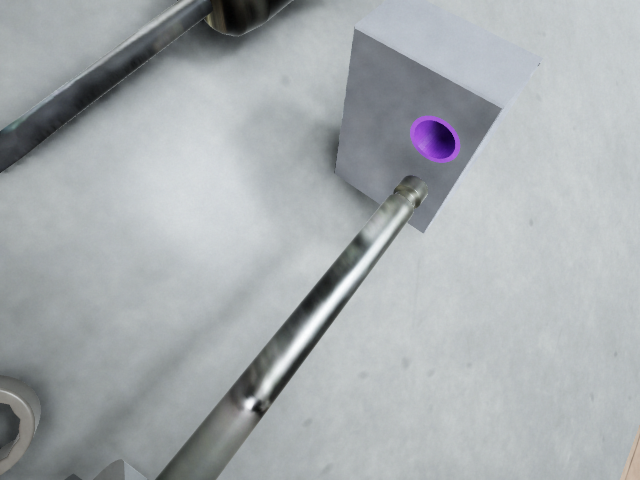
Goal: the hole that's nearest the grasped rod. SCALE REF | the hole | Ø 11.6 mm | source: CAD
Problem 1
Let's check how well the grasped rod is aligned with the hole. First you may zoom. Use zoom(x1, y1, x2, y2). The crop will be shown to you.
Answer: zoom(300, 50, 510, 260)
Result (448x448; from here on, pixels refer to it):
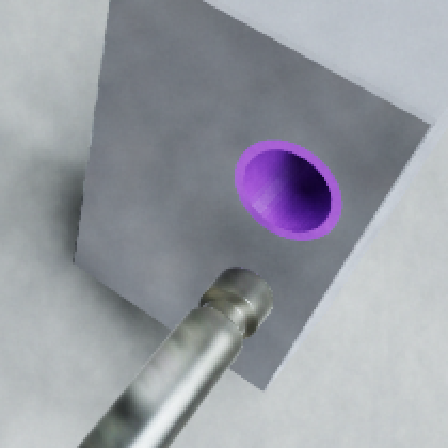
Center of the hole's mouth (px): [286, 192]
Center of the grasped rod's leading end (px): [245, 291]
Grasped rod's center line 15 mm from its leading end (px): [187, 366]
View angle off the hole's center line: 46°
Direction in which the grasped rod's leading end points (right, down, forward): [0.58, -0.65, 0.49]
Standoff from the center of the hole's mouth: 8 mm
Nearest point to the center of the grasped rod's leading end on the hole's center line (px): [250, 233]
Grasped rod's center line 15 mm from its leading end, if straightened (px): [179, 370]
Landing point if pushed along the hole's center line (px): [278, 252]
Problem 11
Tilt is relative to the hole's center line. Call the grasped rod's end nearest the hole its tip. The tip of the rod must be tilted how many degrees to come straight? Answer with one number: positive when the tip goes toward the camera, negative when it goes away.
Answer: +7°
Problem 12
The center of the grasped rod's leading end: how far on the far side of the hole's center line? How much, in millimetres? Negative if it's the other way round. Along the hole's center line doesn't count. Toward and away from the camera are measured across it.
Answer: 9
